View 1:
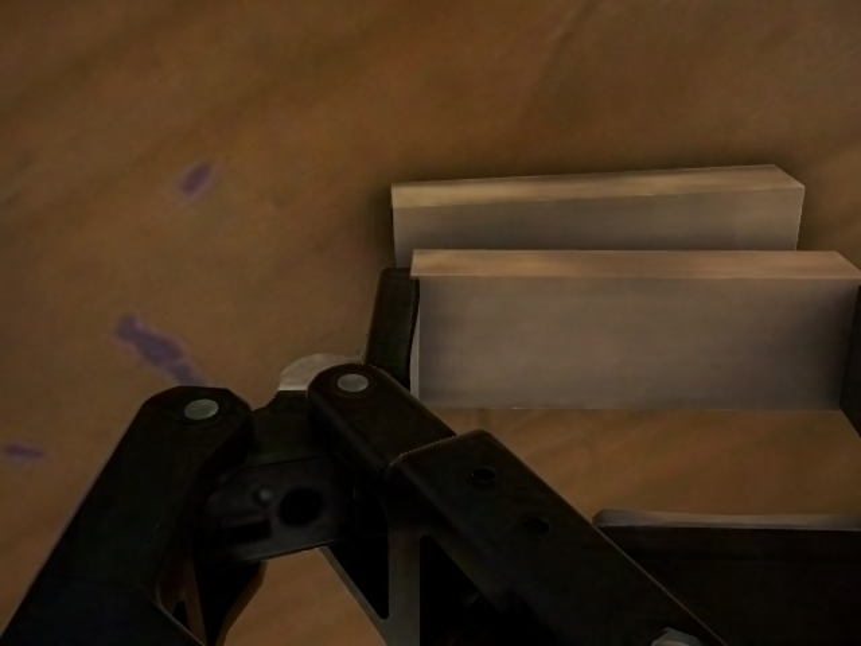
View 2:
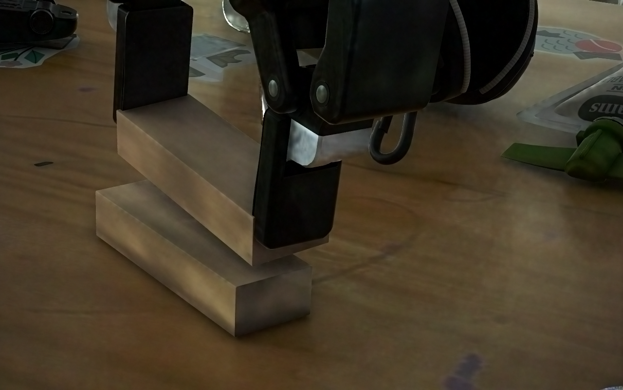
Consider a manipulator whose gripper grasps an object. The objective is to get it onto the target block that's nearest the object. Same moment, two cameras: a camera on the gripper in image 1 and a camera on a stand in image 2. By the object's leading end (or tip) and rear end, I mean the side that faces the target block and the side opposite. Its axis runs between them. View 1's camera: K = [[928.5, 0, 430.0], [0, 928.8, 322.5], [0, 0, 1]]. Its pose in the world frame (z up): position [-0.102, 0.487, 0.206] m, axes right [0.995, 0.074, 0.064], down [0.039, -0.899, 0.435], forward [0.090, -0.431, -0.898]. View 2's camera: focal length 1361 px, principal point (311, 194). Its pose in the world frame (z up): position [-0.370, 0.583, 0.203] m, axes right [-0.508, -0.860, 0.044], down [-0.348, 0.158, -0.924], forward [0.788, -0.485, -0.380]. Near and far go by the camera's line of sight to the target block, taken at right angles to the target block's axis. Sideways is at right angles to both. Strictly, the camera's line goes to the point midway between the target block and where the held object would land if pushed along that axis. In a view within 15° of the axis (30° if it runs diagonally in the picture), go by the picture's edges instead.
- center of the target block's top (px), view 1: (597, 259)
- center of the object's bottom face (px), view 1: (618, 313)
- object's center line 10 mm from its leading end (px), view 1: (628, 334)
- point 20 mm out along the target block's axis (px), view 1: (624, 304)
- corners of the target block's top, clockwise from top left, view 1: (389, 204), (808, 184), (788, 310), (395, 331)
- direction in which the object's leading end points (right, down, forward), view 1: [0.02, -0.38, 0.93]
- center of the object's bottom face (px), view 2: (217, 196)
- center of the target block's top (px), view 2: (198, 226)
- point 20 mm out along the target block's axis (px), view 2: (199, 159)
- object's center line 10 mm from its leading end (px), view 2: (217, 164)
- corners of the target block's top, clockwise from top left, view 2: (93, 190), (167, 174), (314, 266), (235, 288)
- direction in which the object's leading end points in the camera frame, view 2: [-0.04, 0.88, 0.47]
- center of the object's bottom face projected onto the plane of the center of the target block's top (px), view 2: (217, 216)
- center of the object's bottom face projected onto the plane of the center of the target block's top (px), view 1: (610, 299)

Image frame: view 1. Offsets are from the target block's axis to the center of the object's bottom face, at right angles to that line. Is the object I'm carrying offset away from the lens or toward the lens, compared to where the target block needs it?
It's offset away from the lens.

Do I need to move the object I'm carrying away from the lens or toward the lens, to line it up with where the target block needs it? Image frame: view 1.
I need to move it toward the lens.

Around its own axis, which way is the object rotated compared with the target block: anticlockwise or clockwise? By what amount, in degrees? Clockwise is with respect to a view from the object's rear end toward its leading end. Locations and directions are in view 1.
2 degrees clockwise

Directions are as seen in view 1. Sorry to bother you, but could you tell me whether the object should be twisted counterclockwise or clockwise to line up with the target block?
Counterclockwise

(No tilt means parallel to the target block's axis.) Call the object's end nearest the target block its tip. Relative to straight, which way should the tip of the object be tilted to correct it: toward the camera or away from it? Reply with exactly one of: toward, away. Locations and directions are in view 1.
toward

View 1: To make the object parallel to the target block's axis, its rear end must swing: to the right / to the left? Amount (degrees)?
2 degrees right

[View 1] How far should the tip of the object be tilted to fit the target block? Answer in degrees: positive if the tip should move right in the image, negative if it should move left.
-2°
